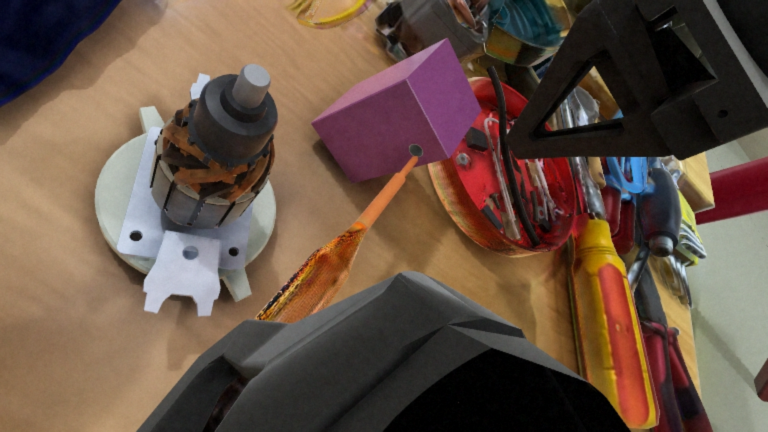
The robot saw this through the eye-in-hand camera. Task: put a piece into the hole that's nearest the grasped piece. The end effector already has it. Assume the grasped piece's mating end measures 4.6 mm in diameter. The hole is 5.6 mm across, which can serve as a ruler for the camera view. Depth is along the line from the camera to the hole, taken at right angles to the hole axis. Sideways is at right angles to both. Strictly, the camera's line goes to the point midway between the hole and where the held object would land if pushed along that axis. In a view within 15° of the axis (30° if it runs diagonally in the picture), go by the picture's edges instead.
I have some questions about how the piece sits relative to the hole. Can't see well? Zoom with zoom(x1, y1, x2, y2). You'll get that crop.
zoom(350, 110, 450, 210)
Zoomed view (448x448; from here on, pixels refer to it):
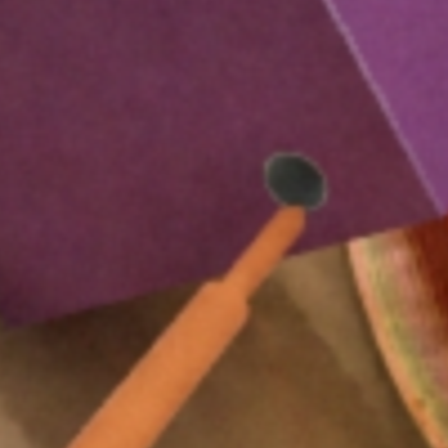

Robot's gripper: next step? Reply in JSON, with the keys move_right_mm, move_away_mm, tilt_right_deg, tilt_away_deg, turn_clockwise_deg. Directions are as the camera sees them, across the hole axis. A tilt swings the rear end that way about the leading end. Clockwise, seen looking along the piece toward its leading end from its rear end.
{"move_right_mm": -1.7, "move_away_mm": 0.0, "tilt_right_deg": 1, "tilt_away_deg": 3, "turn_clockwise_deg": 0}
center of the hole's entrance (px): [295, 182]
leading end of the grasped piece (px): [299, 208]
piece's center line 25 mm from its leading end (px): [165, 376]
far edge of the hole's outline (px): [280, 201]
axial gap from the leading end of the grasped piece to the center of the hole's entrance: 2 mm
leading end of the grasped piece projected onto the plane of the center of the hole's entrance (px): [311, 194]
